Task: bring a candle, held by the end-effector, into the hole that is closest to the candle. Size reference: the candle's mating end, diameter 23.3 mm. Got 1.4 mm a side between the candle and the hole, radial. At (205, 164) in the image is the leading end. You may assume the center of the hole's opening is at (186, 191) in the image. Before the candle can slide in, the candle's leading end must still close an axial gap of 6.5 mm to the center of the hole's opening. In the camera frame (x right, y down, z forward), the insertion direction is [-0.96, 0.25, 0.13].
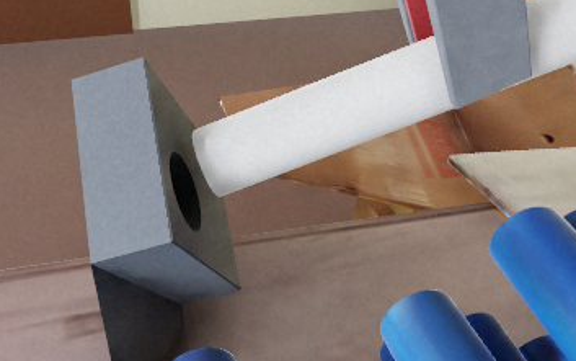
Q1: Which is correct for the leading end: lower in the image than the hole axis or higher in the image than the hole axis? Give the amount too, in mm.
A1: Higher, 6.7 mm
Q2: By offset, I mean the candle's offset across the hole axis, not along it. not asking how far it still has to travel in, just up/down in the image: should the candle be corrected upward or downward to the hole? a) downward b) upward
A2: a
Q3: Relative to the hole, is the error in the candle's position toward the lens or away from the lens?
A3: Away from the lens
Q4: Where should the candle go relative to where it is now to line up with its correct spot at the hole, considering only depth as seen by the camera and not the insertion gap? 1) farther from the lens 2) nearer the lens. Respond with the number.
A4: 2
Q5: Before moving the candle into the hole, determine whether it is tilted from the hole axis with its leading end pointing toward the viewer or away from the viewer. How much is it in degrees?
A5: Toward, 3°
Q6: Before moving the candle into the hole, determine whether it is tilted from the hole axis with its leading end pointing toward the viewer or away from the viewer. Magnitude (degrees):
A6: Toward, 3°
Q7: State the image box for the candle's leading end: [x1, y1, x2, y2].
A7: [190, 131, 219, 197]
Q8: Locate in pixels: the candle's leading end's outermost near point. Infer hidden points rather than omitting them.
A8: (198, 165)
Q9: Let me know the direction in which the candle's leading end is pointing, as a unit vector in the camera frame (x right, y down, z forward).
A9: [-0.94, 0.34, 0.10]
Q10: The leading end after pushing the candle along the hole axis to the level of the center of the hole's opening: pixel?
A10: (187, 169)
